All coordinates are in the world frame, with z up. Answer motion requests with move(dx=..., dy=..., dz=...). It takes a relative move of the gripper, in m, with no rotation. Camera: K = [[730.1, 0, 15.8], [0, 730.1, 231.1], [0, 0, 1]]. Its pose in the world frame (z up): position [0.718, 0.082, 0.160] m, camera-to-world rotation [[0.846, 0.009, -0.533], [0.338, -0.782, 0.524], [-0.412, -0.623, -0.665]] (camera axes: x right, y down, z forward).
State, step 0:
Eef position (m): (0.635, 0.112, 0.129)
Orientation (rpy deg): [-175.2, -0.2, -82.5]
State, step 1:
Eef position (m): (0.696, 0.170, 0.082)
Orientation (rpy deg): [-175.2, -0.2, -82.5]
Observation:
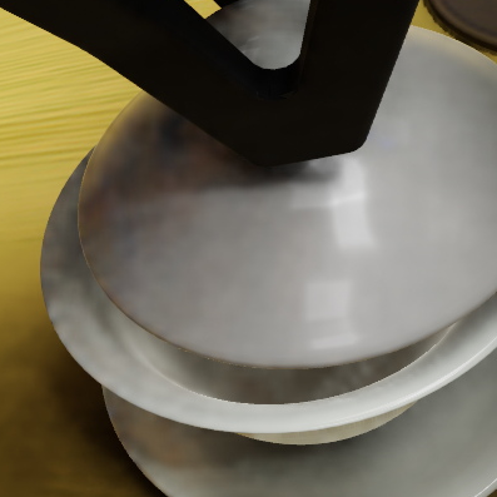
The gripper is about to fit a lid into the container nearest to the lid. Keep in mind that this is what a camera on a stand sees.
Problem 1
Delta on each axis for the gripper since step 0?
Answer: (0.061, 0.058, -0.047)

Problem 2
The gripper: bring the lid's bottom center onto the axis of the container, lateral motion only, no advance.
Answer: move(dx=-0.005, dy=-0.001, dz=0.000)
